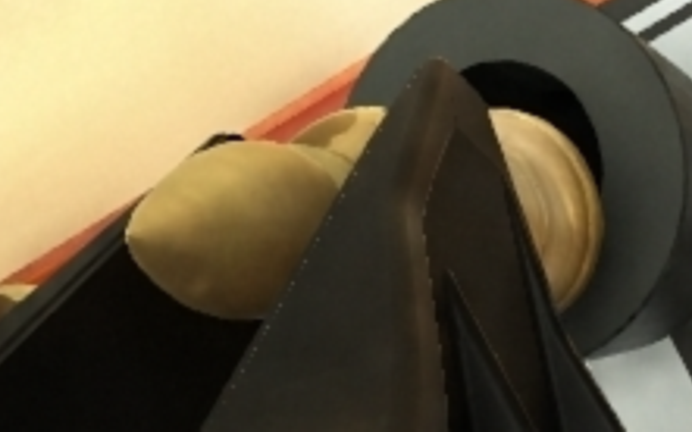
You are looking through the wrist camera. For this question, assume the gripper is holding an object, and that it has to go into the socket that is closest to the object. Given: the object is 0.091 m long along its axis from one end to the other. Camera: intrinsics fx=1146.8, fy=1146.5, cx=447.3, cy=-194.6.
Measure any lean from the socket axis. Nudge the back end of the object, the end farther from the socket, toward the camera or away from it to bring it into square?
Away from it

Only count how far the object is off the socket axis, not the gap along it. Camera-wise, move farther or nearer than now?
Farther

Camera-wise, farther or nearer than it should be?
Nearer

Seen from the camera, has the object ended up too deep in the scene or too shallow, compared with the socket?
Too shallow

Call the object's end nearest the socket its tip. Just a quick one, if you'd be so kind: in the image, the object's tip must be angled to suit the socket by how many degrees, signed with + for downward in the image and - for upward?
+4°

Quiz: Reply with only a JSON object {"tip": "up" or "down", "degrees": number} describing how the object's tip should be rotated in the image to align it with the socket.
{"tip": "down", "degrees": 4}

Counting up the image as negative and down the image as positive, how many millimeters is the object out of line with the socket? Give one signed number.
+6.8 mm
